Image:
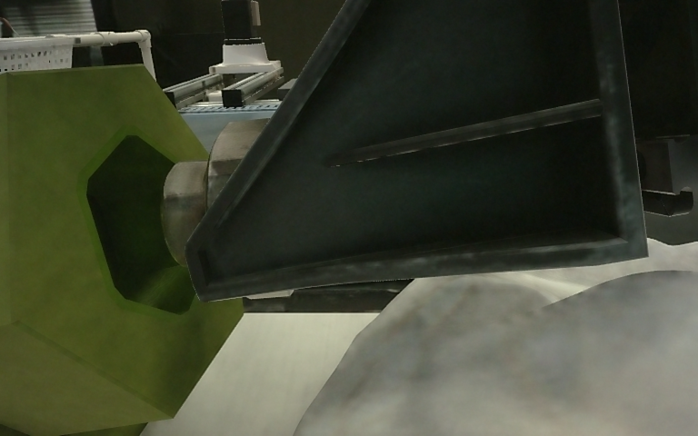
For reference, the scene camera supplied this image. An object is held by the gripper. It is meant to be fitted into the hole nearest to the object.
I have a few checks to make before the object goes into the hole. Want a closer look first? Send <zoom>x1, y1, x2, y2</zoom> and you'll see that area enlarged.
<zoom>0, 70, 330, 400</zoom>
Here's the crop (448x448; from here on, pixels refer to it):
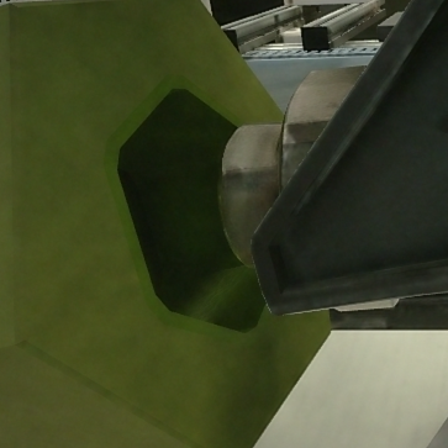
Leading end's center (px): [248, 200]
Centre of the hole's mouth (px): [215, 211]
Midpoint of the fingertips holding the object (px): [306, 197]
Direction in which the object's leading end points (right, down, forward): [-0.99, 0.09, 0.08]
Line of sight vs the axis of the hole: 56°
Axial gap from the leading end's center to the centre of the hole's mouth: 4.6 mm
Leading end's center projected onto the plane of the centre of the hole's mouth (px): [226, 205]

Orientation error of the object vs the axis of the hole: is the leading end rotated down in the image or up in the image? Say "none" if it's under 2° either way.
Up

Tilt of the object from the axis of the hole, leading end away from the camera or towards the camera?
Towards

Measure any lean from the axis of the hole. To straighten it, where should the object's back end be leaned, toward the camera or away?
It should be leaned toward the camera.

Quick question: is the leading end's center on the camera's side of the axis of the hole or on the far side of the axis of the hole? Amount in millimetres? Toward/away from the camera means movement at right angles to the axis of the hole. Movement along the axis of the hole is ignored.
Far side, 3.8 mm

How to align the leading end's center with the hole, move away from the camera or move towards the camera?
Towards
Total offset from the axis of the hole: 3.8 mm
